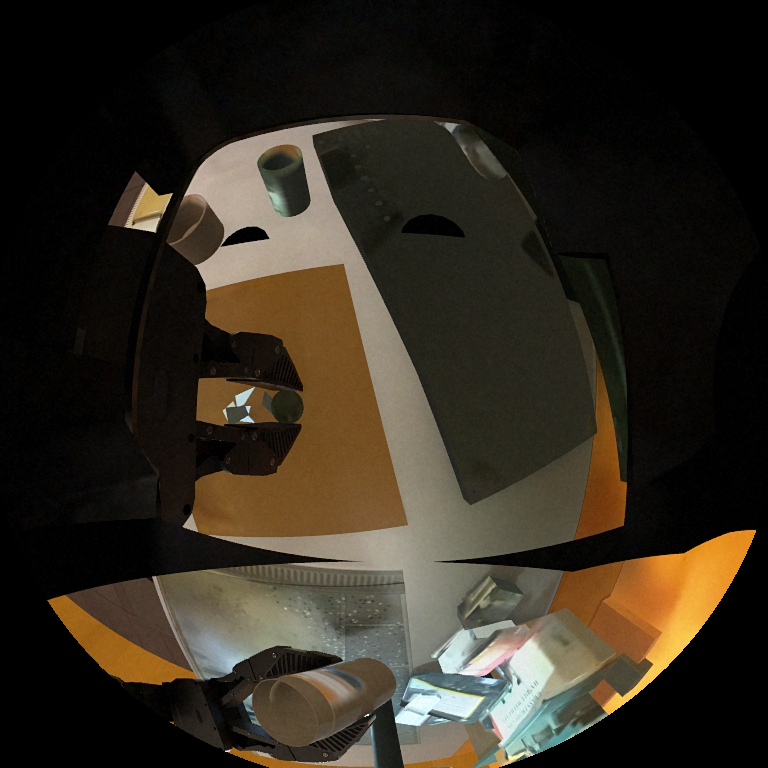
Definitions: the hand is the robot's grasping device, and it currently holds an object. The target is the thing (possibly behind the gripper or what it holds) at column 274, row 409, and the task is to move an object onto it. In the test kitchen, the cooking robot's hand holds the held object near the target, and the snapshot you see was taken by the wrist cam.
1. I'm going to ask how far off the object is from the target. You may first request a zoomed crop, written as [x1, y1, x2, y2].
[250, 340, 350, 440]
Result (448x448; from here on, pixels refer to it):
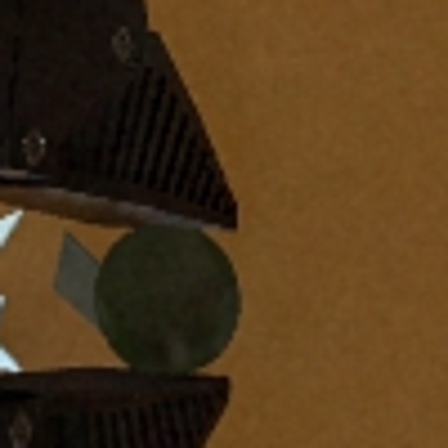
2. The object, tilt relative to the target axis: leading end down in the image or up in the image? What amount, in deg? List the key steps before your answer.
Leading end at (175, 298)
10 mm back along its center line: (147, 303)
If it were straight, that would be at (161, 300)
The difference has a component of 1.3 px down in the image
At about 6.06 px/mm, that's 1.3 / 6.06 = 0.2 mm
Its rear end leans asin(0.2 / 10) = 1° that way, so its leading end points up in the image
Answer: up, 1 deg
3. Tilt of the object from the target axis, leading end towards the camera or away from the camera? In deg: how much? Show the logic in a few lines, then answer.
If it were straight, the object would be seen about 14° from end-on
It's seen about 29° from end-on
Its rear end leans 29 - 14 = 15° away from the camera, so its leading end points towards the camera
Answer: towards, 15 deg
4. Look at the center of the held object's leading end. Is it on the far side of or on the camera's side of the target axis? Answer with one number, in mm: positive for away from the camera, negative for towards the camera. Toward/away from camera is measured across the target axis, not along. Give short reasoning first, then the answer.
Leading end at (175, 298), target at (110, 309)
Gap along the axis ≈ 7.8 mm
Pushed straight on, it lands at (185, 296)
Its miss has a component of 76.7 px towards the camera
Scale that way ≈ 5.24 px/mm
Offset = 76.7 / 5.24 = 14.6 mm
Answer: -14.6
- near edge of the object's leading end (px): (241, 289)
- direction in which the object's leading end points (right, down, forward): [0.16, -0.01, 0.99]
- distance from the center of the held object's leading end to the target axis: 14.6 mm
